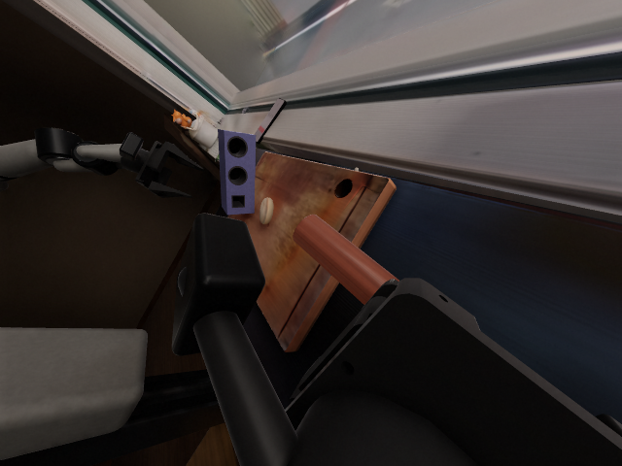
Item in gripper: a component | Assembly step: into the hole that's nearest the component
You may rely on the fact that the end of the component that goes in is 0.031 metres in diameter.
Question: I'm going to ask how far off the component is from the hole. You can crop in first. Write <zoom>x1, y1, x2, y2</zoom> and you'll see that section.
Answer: <zoom>160, 160, 390, 390</zoom>
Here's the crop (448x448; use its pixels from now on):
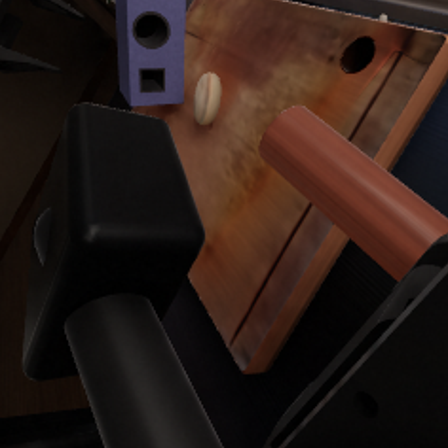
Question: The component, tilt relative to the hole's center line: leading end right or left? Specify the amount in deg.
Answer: left, 15°
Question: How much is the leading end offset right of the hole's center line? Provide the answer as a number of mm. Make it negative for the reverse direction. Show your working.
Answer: Leading end at (281, 131), hole at (151, 30)
Gap along the axis ≈ 280.9 mm
Pushed straight in, it lands at (136, 18)
Its miss has a component of 12.5 px left
Scale that way ≈ 1.02 px/mm
Offset = 12.5 / 1.02 = 12.3 mm
=> -12.3
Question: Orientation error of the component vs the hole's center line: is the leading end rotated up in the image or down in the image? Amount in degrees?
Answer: up, 19°
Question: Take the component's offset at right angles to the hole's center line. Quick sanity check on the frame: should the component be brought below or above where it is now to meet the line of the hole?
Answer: Below
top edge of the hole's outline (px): (148, 14)
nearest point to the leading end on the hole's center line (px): (303, 149)
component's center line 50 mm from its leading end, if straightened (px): (350, 185)
